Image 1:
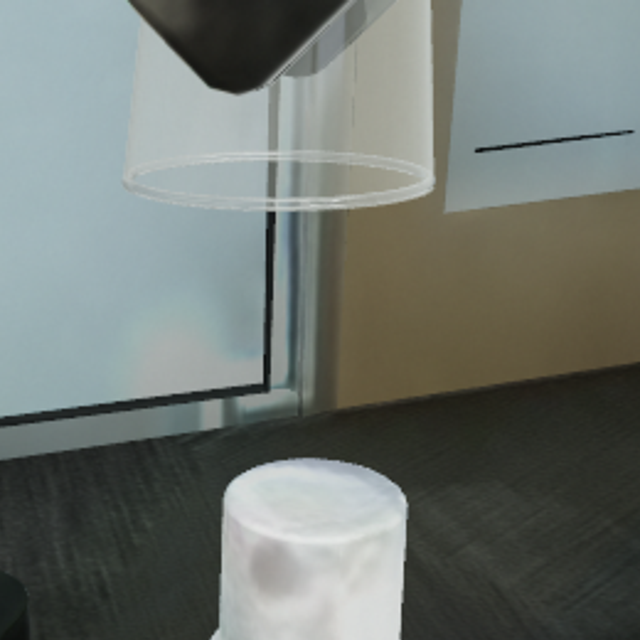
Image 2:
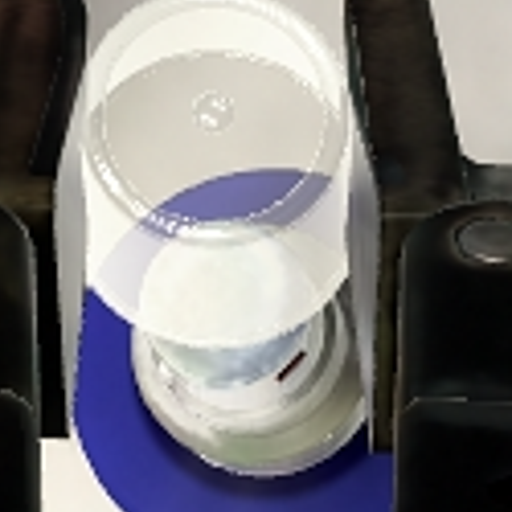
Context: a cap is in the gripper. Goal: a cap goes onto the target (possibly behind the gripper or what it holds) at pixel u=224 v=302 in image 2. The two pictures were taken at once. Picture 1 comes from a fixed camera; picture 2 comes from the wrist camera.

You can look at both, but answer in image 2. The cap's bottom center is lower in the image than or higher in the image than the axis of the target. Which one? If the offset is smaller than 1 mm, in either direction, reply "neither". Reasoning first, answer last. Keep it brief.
Bottom at (214, 196), target at (224, 302)
Gap along the axis ≈ 29.6 mm
Pushed straight on, it lands at (245, 253)
Its miss has a component of 49.1 px up in the image
Scale that way ≈ 9.73 px/mm
Offset = 49.1 / 9.73 = 5.0 mm
So: higher
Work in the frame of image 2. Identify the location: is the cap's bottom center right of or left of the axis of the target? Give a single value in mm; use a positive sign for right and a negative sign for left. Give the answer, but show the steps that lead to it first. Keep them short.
Bottom at (214, 196), target at (224, 302)
Gap along the axis ≈ 29.6 mm
Pushed straight on, it lands at (245, 253)
Its miss has a component of 22.6 px right
Scale that way ≈ 9.77 px/mm
Offset = 22.6 / 9.77 = 2.3 mm
So: 2.3
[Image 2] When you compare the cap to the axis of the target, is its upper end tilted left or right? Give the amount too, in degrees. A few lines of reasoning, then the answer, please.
Bottom at (214, 196)
30 mm back along its center line: (213, 120)
If it were straight, that would be at (173, 120)
The difference has a component of 40.2 px right
At about 12.88 px/mm, that's 40.2 / 12.88 = 3.1 mm
Its upper end leans asin(3.1 / 30) = 6° that way, so its bottom points left
So: right, 6 deg
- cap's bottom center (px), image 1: (275, 183)
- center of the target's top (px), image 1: (315, 495)
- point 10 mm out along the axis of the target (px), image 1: (319, 400)
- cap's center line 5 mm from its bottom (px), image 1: (277, 125)
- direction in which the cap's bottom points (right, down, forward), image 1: [0.03, 0.92, 0.38]
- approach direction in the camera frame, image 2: [0.18, 0.29, 0.94]
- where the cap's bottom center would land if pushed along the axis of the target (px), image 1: (266, 480)
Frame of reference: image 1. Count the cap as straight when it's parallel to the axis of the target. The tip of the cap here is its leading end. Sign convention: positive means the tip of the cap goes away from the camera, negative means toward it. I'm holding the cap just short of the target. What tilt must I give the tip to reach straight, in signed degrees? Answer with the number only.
6
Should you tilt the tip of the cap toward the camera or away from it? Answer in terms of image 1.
away
